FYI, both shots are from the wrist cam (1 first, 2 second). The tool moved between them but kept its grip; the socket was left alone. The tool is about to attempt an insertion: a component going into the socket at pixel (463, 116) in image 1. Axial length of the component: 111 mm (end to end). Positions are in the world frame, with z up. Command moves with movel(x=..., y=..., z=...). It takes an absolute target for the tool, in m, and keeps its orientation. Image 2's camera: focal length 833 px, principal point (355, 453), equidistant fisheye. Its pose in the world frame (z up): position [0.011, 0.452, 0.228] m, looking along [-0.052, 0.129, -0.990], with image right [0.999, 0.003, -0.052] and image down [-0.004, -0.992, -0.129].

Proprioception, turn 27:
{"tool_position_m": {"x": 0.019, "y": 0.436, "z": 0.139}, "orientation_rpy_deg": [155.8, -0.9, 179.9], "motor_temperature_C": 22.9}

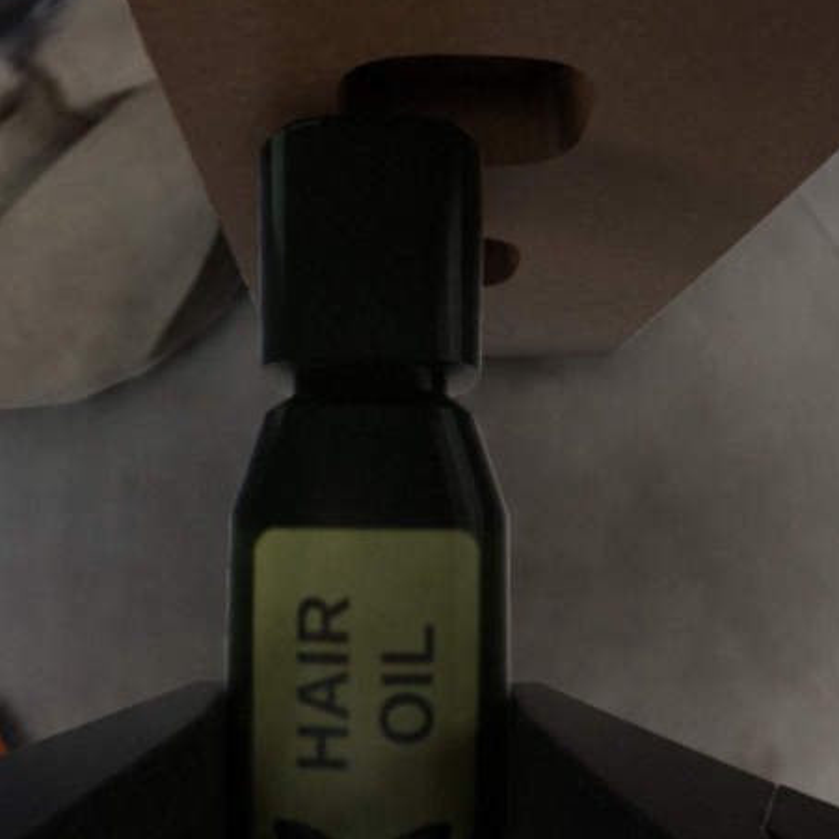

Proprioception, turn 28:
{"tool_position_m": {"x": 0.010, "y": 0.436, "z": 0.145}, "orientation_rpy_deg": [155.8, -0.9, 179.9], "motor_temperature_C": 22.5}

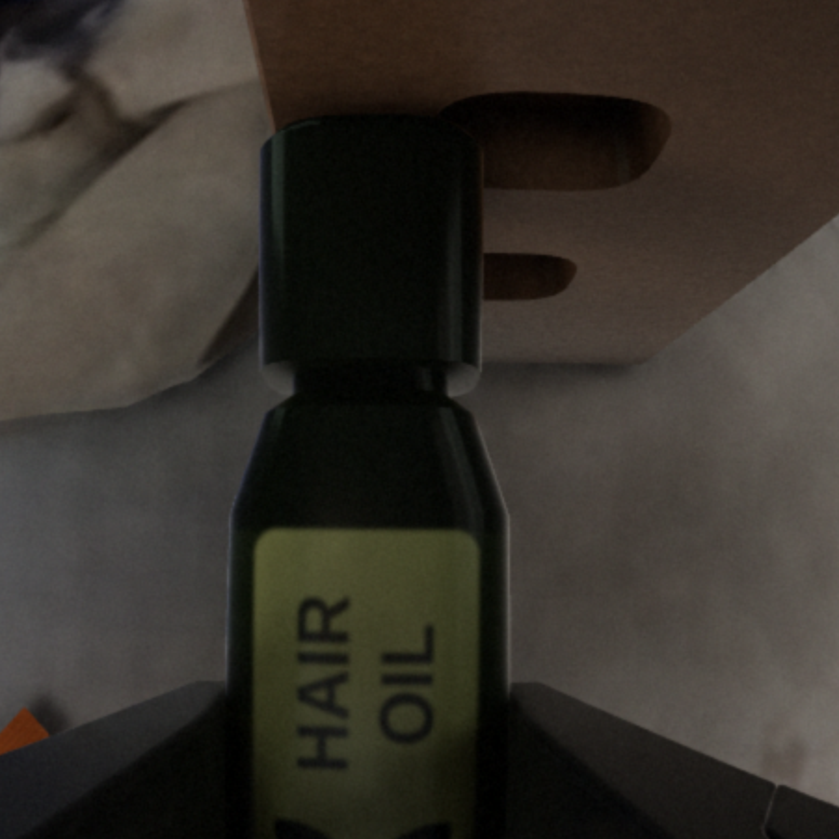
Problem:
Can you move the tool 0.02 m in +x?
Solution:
movel(x=0.030, y=0.436, z=0.145)
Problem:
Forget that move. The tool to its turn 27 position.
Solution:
movel(x=0.019, y=0.436, z=0.139)
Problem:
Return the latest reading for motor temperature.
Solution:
22.5 C
